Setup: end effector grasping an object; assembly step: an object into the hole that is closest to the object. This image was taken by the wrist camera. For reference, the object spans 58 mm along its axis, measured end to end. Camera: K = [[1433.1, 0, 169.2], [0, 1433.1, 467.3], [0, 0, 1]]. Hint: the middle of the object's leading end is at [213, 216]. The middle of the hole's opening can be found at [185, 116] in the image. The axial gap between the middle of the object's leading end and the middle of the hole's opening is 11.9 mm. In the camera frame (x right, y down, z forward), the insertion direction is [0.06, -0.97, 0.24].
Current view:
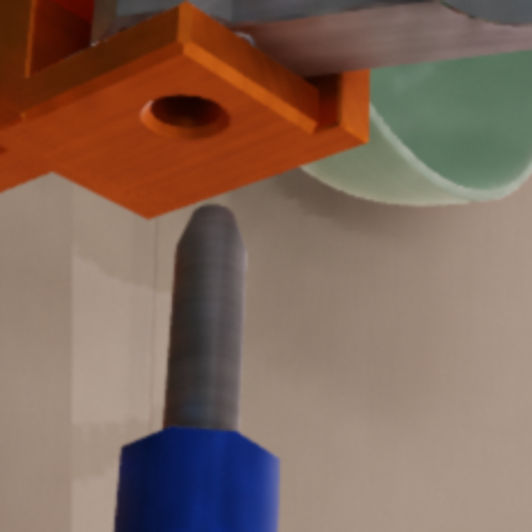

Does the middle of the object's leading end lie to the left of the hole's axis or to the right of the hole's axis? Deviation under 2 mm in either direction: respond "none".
Right

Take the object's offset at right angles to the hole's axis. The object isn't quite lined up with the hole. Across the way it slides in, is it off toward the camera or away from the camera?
toward

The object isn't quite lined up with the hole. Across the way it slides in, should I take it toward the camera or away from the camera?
away

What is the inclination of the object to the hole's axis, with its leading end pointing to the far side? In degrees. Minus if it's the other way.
15

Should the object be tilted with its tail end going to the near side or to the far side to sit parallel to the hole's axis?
Far side

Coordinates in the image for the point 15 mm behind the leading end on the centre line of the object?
[204, 363]

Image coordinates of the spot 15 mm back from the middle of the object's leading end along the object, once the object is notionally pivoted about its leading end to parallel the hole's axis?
[204, 384]

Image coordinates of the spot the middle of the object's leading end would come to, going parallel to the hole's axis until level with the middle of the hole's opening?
[220, 89]

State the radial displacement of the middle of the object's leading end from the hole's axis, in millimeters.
6.1
